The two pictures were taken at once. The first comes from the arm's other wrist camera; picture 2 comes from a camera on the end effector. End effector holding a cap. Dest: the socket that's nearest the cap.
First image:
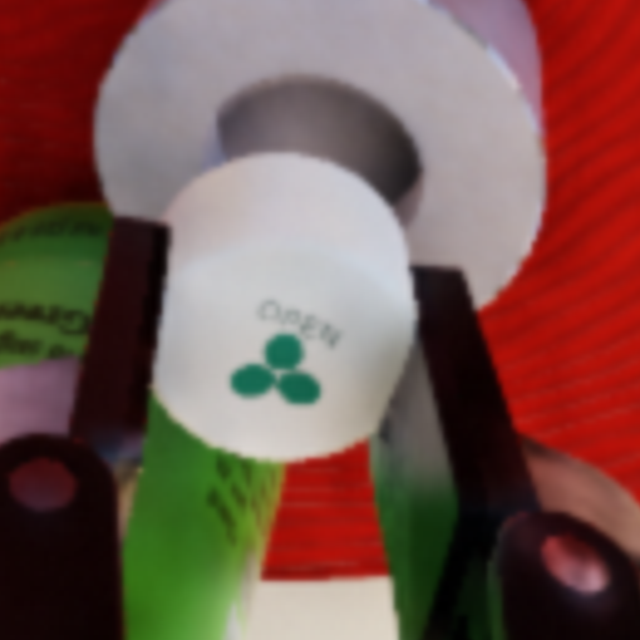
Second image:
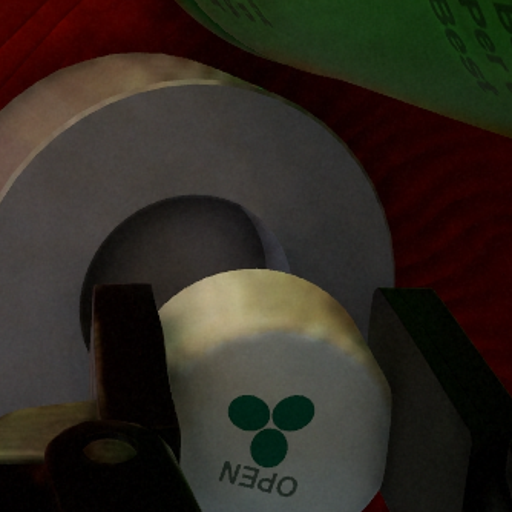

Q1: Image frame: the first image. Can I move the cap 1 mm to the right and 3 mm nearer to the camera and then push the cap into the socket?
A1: No. That move goes the wrong way. Tilt the cap's back end 11° to the left and 5° further from the camera, pivoting on its leading end. Move the cap 1 mm to the right and 3 mm further from the camera. Then guide it straight in.
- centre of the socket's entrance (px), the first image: [309, 173]
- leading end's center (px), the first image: [278, 257]
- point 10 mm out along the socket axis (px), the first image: [297, 216]
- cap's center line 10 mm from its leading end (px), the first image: [279, 312]
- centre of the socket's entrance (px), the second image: [187, 303]
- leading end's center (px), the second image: [246, 378]
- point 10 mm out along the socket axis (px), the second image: [209, 325]
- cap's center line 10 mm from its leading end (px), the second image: [259, 413]
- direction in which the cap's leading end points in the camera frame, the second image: [-0.01, -0.30, 0.95]
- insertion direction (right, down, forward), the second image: [-0.20, -0.22, 0.95]
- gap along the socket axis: 23 mm
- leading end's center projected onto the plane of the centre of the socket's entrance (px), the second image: [192, 322]
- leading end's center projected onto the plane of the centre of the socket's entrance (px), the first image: [308, 154]
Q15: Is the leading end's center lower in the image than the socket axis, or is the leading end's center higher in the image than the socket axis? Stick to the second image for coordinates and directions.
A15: lower
